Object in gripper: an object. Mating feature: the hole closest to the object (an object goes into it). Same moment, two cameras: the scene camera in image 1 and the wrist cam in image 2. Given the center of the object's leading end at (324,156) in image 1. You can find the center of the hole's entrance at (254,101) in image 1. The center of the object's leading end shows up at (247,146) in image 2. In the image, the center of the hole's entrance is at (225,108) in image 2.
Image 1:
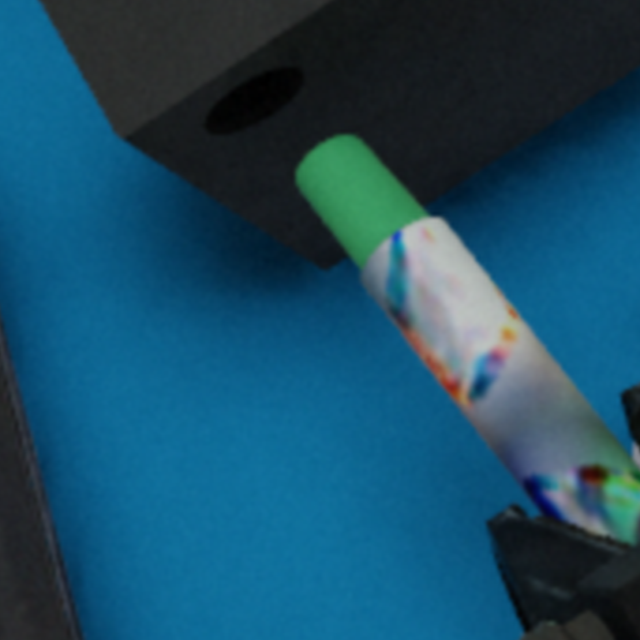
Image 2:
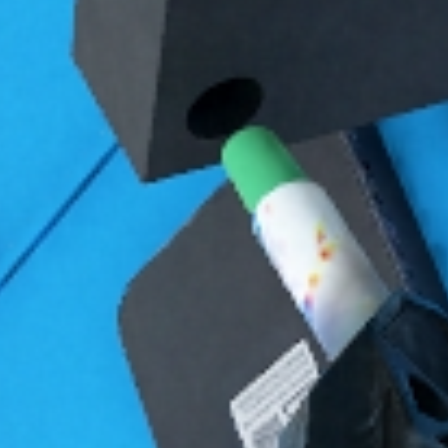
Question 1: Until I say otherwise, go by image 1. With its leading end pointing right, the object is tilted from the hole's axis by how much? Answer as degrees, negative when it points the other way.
-6

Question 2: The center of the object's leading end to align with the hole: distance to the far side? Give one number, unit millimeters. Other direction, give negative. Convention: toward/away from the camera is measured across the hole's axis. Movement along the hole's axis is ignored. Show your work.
Image 1: leading end at (324,156), hole at (254,101)
Image 2: leading end at (247,146), hole at (225,108)
Let g be the gap along the axis, d the offset away from image 1's camera, and s the offset to the right in image 1
s ≈ 2.9 mm
In image 1 it looks 7.6 mm out along the axis: 0.93 g + 0.37 d = 7.6
In image 2 it looks -0.1 mm across the axis (right is positive): 0.82 d + 0.57 s = -0.1
Solving: g = 9.0 mm, d = -2.1 mm
Answer: 2.1

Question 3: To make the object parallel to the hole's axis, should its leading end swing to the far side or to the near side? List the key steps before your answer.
If it were straight, the object would be seen about 70° from end-on
It's seen about 65° from end-on
Its rear end leans 70 - 65 = 5° to the near side, so its leading end points to the far side
Answer: near side
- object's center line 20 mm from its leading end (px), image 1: (449,318)
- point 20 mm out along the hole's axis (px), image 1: (358,276)
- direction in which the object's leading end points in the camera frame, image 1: [-0.59, -0.73, 0.36]
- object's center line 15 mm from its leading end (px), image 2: (297,229)
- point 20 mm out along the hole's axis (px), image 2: (296,225)
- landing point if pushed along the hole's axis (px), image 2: (215,94)
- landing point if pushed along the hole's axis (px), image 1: (277,78)
